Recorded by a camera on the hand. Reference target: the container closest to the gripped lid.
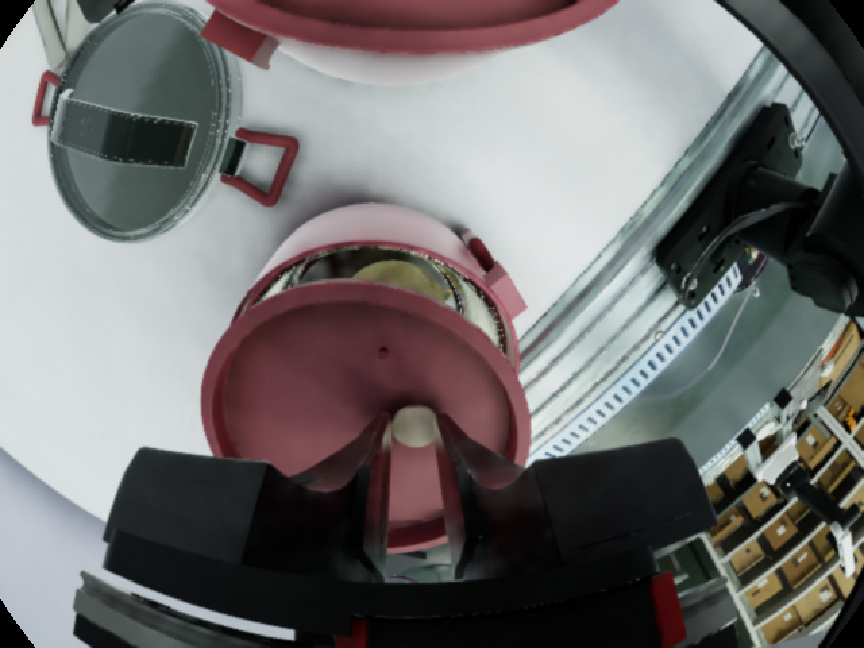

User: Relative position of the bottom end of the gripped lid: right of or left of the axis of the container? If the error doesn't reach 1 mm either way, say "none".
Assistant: Left

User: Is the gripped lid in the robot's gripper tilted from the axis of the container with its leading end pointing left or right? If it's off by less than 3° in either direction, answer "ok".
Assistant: Right

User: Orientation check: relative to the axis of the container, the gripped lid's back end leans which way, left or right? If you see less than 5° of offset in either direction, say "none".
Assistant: Left

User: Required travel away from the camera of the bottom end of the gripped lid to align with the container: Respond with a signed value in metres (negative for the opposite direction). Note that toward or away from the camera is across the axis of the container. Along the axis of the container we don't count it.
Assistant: -0.0115

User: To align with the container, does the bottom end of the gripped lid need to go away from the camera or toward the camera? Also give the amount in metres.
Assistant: Toward, 0.0115 m

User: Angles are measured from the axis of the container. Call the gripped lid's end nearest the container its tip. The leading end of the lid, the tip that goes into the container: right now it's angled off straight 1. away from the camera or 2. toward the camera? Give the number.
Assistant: 1

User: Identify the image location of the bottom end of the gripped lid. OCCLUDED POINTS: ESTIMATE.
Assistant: [361, 435]

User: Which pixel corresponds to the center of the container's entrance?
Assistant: [371, 389]

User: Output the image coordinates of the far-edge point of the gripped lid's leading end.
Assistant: [360, 525]

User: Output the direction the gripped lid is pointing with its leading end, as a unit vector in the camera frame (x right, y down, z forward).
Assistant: [-0.04, -0.32, 0.95]

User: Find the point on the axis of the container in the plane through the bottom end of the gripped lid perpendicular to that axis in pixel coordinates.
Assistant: [371, 418]

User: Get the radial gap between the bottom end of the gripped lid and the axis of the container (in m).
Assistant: 0.0123 m
